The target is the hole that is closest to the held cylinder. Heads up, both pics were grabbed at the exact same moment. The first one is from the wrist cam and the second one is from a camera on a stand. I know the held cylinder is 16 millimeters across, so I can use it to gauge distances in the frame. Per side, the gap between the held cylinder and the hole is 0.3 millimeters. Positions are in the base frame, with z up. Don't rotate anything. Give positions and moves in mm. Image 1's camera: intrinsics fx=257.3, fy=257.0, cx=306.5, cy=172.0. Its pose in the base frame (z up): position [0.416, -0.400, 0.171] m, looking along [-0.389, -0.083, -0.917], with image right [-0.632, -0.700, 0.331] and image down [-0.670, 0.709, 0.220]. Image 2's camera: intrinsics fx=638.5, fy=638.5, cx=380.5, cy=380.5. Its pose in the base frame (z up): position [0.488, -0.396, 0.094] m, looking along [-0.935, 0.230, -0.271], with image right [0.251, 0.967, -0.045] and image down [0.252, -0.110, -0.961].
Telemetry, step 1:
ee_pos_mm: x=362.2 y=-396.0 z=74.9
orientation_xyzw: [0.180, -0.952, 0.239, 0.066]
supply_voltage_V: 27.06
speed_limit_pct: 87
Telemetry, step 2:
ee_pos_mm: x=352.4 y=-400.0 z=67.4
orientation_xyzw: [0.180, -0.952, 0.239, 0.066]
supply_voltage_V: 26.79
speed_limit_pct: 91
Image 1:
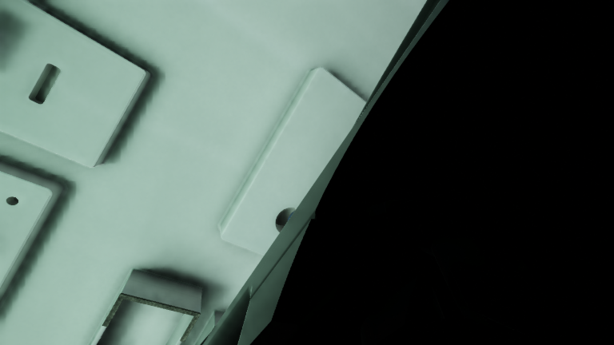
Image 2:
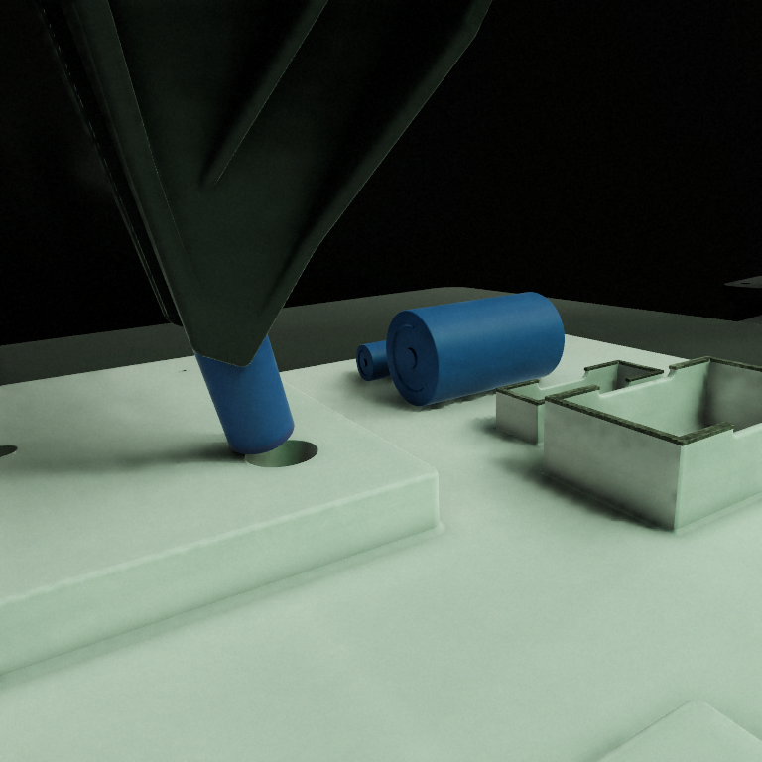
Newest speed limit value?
91%
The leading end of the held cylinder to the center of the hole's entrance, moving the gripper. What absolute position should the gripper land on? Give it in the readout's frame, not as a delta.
x=355.9 y=-396.1 z=63.4
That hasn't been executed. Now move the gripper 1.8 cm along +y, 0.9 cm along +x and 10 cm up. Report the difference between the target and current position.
x=9.0 y=18.0 z=100.0
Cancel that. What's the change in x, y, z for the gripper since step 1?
x=-9.8 y=-4.0 z=-7.5
